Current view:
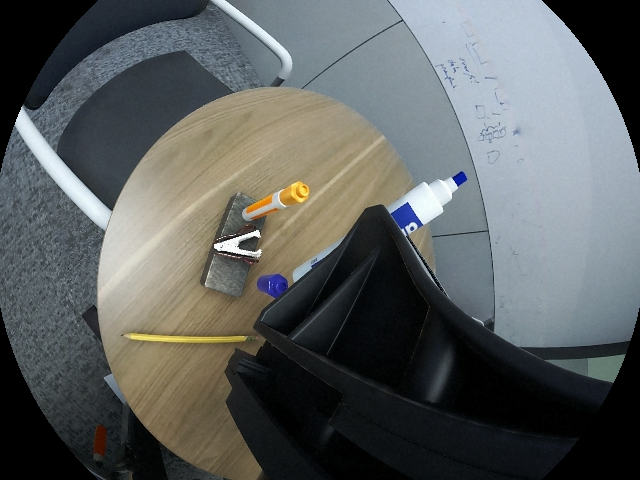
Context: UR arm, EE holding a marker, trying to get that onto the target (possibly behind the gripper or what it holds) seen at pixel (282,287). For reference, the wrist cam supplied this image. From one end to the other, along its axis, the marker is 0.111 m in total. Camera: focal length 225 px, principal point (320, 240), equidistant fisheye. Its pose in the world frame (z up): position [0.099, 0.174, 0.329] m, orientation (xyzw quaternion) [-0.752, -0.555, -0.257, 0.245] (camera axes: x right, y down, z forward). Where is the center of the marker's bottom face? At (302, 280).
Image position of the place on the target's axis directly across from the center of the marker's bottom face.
(307, 291)
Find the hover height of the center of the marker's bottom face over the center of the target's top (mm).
30 mm
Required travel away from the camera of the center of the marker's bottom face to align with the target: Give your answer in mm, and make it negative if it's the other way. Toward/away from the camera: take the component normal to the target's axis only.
+5
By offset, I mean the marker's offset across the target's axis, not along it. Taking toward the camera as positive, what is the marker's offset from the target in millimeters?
5 mm
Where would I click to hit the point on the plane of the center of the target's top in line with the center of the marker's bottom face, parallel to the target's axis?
(278, 278)
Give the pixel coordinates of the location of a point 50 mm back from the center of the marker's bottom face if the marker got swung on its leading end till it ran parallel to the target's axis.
(366, 285)
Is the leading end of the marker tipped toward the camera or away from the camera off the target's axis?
toward
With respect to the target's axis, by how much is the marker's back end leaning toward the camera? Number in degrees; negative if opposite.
-8
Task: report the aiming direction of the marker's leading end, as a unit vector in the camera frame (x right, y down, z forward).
[-0.72, 0.51, 0.47]
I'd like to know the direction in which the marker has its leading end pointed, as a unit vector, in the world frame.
[0.36, -0.34, -0.87]
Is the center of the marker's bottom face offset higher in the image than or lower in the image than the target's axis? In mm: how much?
higher, 6 mm
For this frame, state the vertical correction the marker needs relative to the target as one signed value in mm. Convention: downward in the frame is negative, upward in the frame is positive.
-6 mm
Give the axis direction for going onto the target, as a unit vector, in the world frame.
[0.00, 0.00, -1.00]
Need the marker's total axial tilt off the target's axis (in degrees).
30°
